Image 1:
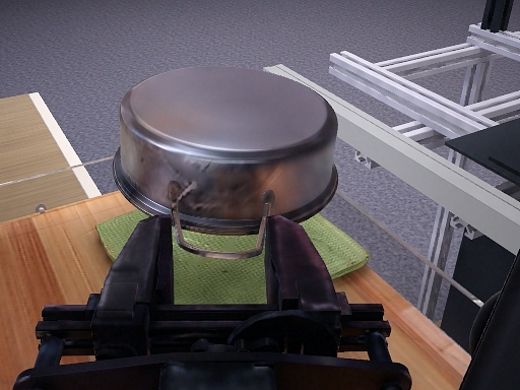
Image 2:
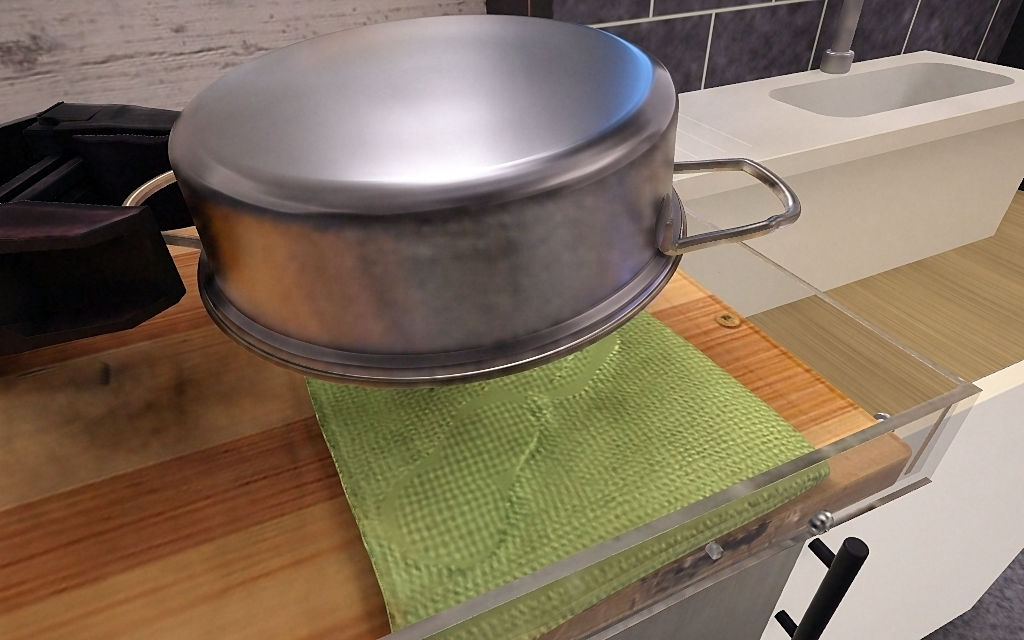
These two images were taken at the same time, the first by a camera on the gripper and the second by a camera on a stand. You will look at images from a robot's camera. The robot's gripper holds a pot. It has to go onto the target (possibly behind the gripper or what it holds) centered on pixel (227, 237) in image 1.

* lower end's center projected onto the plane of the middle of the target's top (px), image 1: (229, 258)
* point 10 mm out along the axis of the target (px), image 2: (527, 364)
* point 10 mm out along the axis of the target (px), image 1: (226, 221)
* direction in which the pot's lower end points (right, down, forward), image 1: [-0.09, 0.83, 0.55]
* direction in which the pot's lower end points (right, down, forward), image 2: [0.05, 0.74, 0.67]
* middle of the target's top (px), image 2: (528, 392)
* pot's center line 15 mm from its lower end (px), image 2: (434, 152)
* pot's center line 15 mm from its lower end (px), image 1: (228, 135)
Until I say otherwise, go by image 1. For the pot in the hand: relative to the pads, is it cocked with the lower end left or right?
left
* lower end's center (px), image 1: (226, 166)
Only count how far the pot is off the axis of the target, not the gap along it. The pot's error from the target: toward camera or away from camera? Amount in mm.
Toward camera, 16.6 mm.
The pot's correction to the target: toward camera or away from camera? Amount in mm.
Away from camera, 16.6 mm.
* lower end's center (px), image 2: (445, 218)
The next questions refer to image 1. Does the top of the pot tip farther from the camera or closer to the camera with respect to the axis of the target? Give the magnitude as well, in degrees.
1° closer
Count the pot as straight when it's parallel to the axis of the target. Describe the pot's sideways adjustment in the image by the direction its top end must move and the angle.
Left, 5°
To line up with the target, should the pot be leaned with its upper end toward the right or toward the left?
Its upper end should be leaned toward the left.
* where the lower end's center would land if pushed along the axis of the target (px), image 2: (465, 394)
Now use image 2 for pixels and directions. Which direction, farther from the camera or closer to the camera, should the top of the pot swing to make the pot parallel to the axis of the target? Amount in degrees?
5° farther
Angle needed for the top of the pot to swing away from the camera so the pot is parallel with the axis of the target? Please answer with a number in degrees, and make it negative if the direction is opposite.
5
